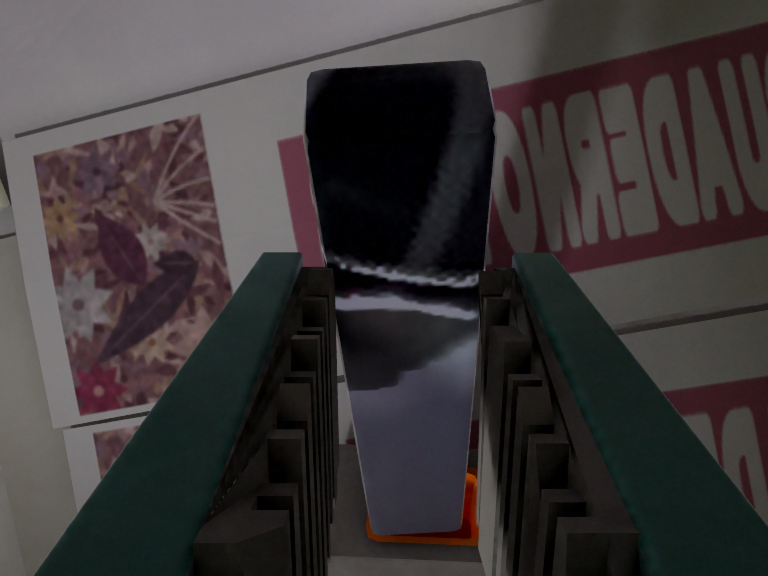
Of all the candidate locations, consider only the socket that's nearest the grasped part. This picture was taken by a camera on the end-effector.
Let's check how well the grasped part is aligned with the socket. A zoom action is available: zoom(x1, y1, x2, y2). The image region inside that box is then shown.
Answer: zoom(260, 276, 560, 576)
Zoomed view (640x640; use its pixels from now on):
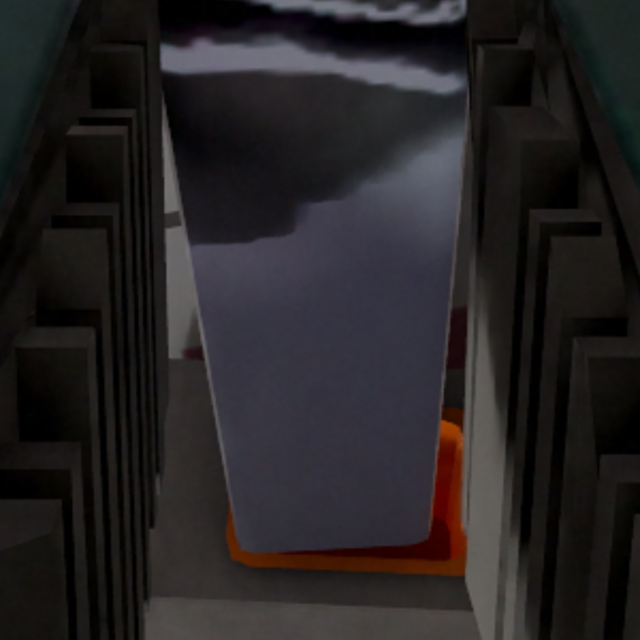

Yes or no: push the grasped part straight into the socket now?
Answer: No. Roll the grasped part 5 deg clockwise, as seen from its tail end. Move the grasped part 2 mm right and 2 mm away from the camera. Then slide it straight in.

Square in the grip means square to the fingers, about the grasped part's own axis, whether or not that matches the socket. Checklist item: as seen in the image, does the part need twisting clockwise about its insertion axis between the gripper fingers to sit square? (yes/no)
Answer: Yes

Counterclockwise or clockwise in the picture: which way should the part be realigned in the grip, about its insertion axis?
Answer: clockwise

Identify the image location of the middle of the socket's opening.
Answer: (357, 485)

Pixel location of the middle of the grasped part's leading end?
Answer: (331, 493)

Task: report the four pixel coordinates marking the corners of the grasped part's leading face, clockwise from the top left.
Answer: (233, 442), (421, 431), (433, 547), (236, 558)

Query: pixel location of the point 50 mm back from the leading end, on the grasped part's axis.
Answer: (317, 175)

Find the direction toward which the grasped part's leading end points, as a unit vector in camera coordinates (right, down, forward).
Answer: [0.05, 0.60, 0.80]

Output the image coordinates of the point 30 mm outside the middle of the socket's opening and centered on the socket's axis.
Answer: (361, 324)

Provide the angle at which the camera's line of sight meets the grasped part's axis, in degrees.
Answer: 21 deg

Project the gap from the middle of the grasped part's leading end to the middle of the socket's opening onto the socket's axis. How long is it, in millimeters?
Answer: 3 mm

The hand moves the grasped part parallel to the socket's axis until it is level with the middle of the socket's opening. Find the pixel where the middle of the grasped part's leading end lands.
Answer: (331, 507)
